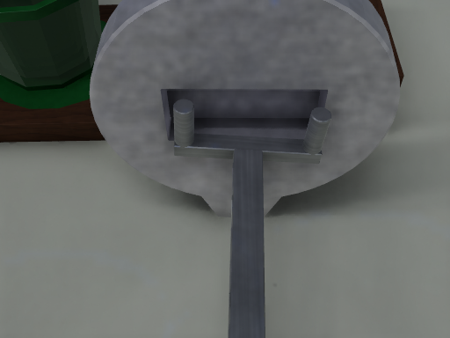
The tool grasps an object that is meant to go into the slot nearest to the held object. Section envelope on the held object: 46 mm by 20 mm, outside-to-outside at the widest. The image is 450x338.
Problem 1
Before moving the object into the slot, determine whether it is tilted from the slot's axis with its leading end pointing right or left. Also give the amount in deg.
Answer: right, 1 deg

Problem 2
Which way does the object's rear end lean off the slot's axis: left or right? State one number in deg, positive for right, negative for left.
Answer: -1

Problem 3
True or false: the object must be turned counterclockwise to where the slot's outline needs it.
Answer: True

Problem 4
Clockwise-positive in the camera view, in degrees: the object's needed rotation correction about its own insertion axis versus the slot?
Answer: -4°

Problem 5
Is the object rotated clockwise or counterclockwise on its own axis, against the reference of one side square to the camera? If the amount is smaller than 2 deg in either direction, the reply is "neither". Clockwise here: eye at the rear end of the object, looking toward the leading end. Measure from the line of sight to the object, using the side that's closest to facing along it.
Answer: clockwise

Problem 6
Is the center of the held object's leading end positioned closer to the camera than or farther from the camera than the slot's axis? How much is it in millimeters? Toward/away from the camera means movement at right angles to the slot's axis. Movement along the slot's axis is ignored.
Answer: farther, 0.1 mm
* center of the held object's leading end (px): (249, 125)
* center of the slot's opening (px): (243, 116)
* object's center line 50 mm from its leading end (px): (249, 274)
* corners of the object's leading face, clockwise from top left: (174, 97), (330, 107), (317, 149), (175, 141)
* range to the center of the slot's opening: 16.8 cm
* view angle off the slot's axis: 47 deg
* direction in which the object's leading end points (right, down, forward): [0.03, -0.80, 0.60]

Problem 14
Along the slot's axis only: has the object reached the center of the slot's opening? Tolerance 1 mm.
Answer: no
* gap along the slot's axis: 3.6 mm
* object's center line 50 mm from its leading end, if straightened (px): (252, 273)
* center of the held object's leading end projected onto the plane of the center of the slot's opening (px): (249, 116)
